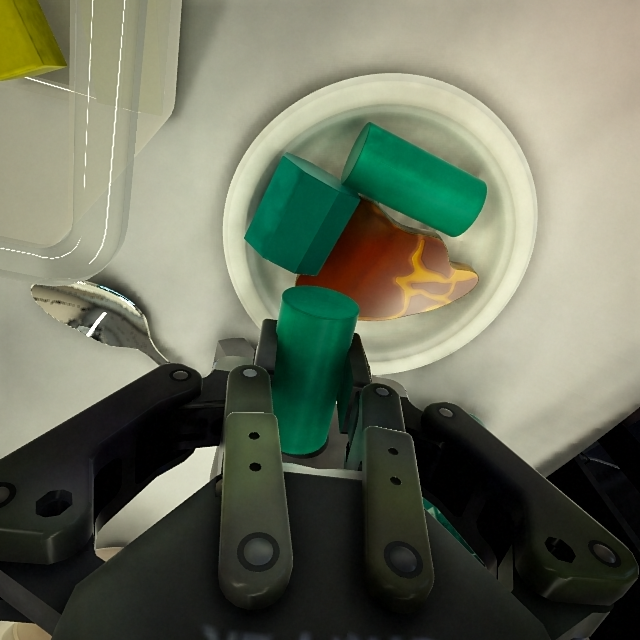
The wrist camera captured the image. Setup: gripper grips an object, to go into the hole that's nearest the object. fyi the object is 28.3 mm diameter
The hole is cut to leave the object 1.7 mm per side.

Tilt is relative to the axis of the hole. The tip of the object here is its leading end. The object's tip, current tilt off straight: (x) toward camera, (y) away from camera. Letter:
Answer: x
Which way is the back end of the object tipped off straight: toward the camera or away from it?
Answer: The back end is tipped away from the camera.
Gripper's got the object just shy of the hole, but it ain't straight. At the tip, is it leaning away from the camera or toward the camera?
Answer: Toward
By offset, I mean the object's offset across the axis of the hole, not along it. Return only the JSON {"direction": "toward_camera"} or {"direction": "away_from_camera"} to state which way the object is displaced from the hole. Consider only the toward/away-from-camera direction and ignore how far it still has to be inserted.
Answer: {"direction": "toward_camera"}
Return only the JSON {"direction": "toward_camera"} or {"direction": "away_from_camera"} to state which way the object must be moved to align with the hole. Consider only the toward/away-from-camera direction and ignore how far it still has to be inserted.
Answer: {"direction": "away_from_camera"}
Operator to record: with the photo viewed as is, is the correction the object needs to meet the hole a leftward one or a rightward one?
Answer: Rightward
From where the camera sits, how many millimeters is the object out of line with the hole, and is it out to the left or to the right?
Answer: 1.4 mm, to the left
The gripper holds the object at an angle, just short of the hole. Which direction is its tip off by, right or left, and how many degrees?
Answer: Right, 6 degrees
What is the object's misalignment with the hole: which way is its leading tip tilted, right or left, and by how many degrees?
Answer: Right, 6 degrees
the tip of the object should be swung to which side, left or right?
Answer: left
